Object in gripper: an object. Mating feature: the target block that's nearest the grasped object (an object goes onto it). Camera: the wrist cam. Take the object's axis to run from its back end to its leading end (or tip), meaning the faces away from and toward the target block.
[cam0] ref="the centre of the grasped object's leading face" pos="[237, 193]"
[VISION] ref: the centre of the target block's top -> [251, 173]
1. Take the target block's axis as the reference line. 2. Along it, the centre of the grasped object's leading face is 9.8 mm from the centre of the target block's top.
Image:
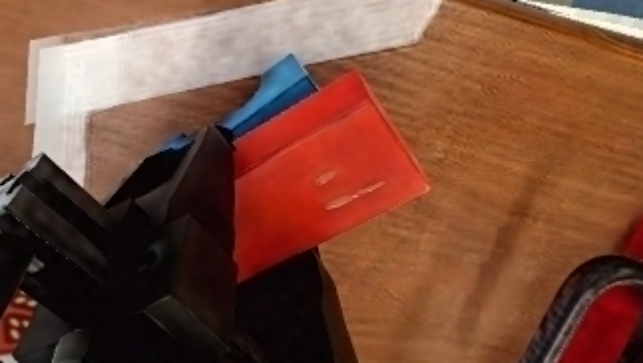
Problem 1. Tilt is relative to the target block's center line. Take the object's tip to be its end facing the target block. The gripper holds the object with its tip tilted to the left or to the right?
The tip is tilted to the right.

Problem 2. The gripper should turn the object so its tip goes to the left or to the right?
So the tip goes to the left.

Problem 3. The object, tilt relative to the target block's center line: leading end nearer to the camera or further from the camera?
nearer

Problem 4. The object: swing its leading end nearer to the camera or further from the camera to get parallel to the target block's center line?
further

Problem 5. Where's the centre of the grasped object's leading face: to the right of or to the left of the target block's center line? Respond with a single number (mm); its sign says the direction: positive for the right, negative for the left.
-5

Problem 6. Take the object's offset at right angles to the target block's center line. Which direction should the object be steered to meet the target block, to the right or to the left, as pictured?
It should be steered to the right.
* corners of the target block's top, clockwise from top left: [136, 196], [307, 73], [364, 150], [201, 263]
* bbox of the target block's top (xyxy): [136, 73, 364, 263]
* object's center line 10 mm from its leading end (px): [235, 222]
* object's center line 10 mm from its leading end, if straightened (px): [238, 216]
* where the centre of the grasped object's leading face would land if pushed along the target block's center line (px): [235, 174]
